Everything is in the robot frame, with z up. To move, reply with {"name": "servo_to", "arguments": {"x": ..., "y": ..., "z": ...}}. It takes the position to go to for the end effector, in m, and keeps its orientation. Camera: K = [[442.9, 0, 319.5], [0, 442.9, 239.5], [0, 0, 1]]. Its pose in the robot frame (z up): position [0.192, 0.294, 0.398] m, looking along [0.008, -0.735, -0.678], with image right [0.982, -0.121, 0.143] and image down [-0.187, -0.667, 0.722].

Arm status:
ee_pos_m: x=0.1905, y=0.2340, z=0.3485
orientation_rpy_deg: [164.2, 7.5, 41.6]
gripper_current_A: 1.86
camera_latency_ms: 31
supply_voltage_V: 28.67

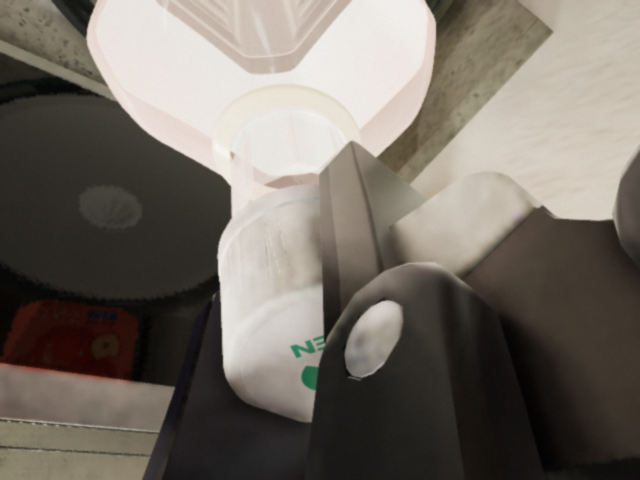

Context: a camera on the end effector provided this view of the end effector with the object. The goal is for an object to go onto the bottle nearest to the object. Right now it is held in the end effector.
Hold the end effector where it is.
{"name": "servo_to", "arguments": {"x": 0.1905, "y": 0.2340, "z": 0.3485}}
